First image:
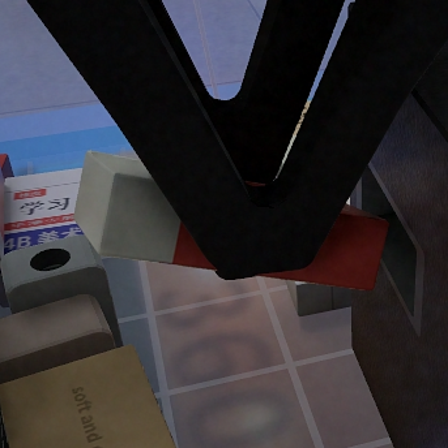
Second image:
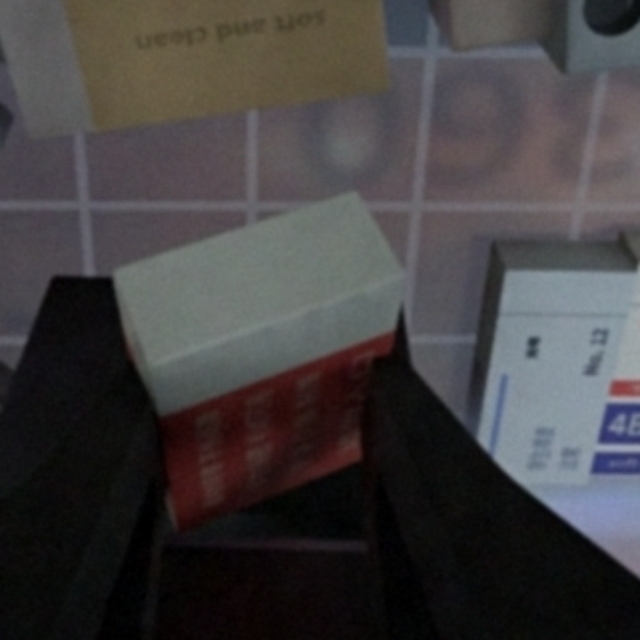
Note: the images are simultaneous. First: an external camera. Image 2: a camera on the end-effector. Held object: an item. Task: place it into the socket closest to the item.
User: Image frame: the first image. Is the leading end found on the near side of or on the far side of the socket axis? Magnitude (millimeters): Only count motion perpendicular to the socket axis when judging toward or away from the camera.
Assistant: 0 mm
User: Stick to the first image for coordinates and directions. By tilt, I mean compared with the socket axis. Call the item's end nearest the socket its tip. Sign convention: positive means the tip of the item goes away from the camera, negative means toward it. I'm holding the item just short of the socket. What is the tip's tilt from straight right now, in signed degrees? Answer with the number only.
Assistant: 15
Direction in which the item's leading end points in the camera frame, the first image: [0.86, 0.15, 0.48]
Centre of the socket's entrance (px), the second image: [260, 493]
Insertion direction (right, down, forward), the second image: [-0.03, 0.89, 0.45]
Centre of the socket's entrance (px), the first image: [386, 232]
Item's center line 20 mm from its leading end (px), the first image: [241, 222]
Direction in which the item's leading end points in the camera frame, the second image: [-0.02, 0.64, 0.77]
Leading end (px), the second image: [259, 455]
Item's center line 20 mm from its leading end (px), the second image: [259, 384]
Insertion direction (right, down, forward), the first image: [0.95, -0.18, 0.26]
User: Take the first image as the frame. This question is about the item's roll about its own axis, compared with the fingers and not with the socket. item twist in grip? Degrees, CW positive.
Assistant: -22°
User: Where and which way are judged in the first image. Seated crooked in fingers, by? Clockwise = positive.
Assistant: -22°
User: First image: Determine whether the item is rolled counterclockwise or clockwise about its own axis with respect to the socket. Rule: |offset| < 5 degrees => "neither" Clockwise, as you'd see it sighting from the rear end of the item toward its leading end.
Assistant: Counterclockwise
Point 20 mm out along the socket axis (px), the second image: [263, 376]
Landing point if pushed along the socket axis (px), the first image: [386, 232]
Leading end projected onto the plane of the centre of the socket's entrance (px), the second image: [258, 494]
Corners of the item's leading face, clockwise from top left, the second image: [147, 452], [333, 381], [371, 457], [177, 537]
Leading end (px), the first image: [349, 240]
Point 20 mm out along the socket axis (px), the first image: [276, 253]
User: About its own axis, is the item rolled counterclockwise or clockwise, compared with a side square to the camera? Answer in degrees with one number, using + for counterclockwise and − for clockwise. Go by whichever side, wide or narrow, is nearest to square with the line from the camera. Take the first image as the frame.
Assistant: -8
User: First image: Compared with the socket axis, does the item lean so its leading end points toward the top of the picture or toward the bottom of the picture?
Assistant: Down
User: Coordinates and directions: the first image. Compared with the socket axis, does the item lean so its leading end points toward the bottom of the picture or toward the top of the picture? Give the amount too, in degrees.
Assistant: 18 degrees down
